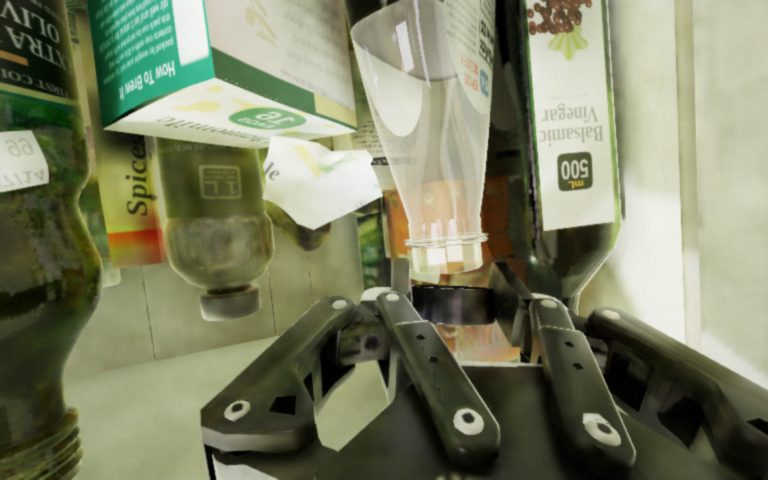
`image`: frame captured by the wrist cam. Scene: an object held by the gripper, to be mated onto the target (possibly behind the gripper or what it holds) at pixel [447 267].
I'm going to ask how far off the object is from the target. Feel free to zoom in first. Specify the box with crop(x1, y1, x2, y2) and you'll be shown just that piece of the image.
crop(380, 200, 530, 350)
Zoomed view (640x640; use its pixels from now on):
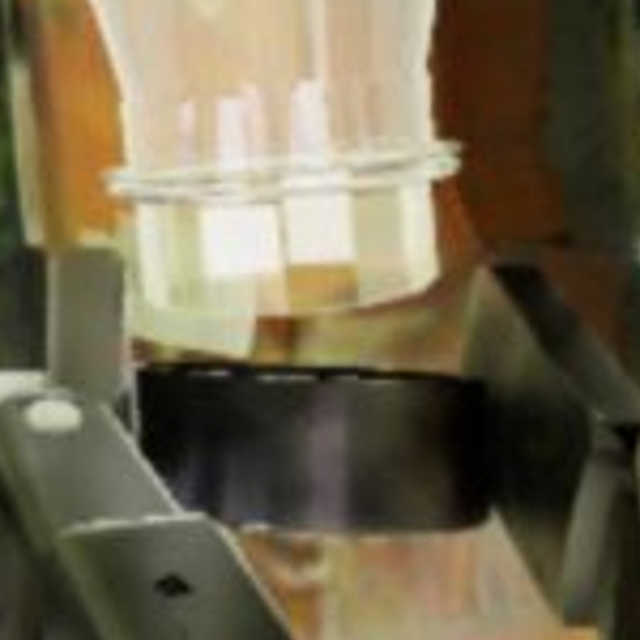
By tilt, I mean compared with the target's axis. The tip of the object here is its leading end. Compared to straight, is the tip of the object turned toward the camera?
No
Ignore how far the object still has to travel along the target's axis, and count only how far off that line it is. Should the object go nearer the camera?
No
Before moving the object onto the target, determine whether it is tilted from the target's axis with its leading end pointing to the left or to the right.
right
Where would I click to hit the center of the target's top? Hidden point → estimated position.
(288,288)
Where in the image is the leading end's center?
(301,367)
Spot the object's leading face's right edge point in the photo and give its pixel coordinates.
(484,373)
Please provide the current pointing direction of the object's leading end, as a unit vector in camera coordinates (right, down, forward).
[0.02, -1.00, 0.08]
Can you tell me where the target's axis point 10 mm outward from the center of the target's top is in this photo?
(294,373)
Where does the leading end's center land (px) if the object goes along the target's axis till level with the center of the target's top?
(296,306)
